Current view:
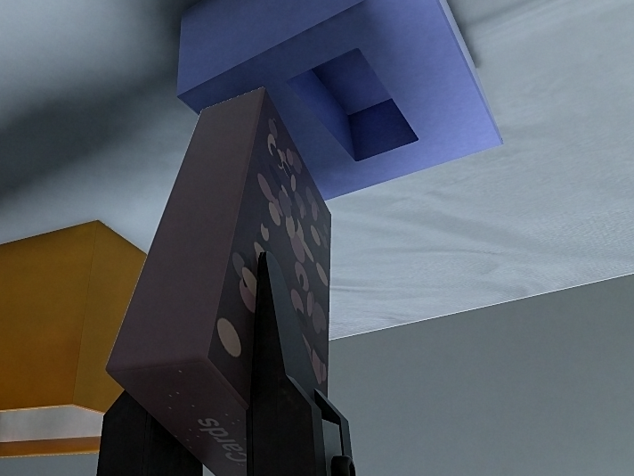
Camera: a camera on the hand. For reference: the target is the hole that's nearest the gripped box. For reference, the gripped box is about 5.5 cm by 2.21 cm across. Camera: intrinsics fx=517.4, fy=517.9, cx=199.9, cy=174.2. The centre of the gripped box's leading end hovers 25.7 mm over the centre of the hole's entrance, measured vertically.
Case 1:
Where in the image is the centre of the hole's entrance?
(356, 112)

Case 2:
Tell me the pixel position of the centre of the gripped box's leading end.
(269, 164)

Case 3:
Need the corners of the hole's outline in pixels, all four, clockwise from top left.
(285, 81), (357, 47), (419, 140), (356, 162)

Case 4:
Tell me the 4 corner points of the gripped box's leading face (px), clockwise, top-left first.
(200, 108), (264, 84), (332, 214), (273, 228)

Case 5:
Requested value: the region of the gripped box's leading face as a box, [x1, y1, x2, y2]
[200, 84, 332, 228]

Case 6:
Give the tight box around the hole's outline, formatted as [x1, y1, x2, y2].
[285, 47, 419, 162]

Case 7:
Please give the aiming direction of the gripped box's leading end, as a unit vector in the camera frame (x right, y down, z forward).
[0.20, -0.63, 0.75]

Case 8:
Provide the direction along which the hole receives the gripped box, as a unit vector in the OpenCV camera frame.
[0.02, -0.84, 0.55]

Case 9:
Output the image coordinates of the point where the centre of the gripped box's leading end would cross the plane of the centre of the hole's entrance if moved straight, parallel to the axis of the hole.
(265, 104)

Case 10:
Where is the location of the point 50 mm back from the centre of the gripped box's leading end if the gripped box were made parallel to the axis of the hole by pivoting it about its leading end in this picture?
(278, 314)

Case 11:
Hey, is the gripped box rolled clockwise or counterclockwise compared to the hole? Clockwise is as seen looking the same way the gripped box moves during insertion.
Clockwise

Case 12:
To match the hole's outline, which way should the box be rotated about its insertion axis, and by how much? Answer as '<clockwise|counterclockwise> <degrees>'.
counterclockwise 6

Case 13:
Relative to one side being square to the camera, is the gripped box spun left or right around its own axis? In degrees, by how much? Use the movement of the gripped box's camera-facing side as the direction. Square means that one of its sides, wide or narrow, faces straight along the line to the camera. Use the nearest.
Left, 32°

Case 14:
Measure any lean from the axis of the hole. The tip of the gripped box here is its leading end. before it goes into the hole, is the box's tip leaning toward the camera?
no

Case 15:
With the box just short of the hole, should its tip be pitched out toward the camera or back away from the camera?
Out toward the camera

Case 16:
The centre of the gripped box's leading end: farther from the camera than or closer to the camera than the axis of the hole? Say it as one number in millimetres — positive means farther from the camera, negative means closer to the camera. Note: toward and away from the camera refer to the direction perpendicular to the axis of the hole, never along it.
-11.6

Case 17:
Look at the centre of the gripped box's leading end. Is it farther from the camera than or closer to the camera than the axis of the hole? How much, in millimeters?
Closer, 11.6 mm

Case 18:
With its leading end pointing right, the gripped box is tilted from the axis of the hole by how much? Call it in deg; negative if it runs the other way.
6

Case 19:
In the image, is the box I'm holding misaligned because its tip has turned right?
Yes

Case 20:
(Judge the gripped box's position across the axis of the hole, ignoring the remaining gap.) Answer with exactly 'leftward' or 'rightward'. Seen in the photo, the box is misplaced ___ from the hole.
leftward
